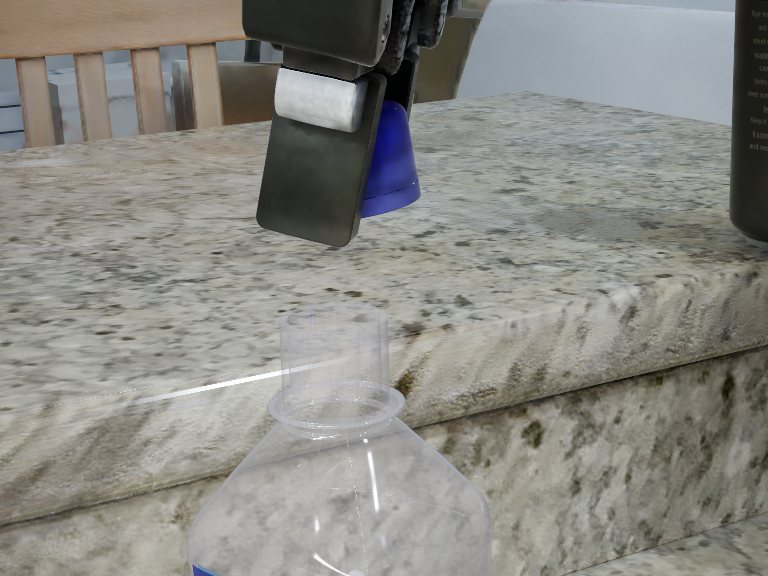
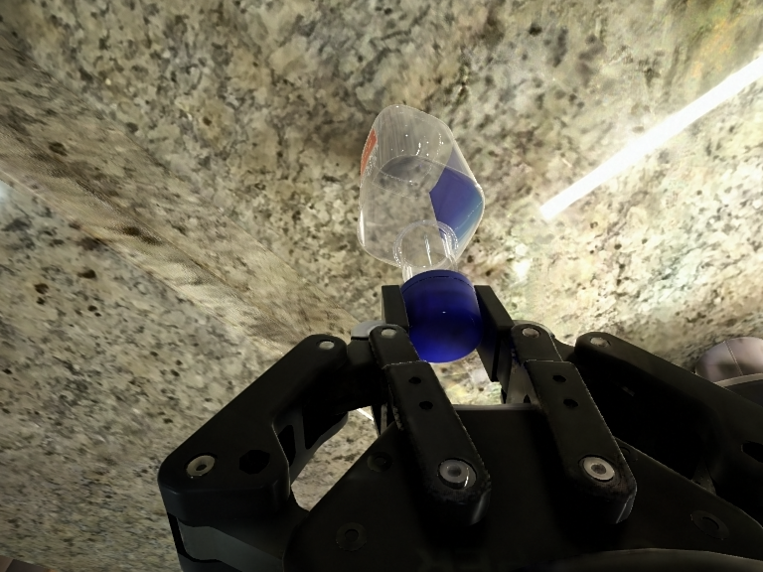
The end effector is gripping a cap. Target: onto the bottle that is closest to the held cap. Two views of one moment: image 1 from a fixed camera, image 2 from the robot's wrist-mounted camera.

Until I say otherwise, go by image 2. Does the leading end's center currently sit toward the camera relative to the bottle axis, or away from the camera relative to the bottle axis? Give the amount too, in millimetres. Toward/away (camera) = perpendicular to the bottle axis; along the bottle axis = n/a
Toward, 5.5 mm

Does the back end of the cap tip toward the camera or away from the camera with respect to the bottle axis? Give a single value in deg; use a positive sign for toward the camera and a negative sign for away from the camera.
-8

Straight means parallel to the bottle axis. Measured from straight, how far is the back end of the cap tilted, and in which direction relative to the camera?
8°, away from the camera

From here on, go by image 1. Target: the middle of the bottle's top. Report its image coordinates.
(333, 318)

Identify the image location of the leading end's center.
(353, 206)

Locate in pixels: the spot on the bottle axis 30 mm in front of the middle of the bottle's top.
(328, 190)

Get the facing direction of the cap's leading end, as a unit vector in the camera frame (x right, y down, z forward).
[0.16, 0.96, 0.24]

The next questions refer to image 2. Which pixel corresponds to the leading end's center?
(435, 298)

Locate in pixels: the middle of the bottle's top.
(430, 272)

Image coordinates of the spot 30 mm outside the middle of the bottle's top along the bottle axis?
(438, 314)

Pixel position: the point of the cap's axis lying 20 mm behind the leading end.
(442, 337)

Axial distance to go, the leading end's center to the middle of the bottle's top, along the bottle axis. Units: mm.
26.2 mm

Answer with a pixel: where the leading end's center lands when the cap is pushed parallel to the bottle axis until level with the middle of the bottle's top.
(428, 262)

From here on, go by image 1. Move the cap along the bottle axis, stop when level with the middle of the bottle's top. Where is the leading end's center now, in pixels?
(357, 317)

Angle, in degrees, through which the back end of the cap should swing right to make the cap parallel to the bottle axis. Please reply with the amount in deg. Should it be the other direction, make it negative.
8

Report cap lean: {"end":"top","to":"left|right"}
{"end":"top","to":"left"}
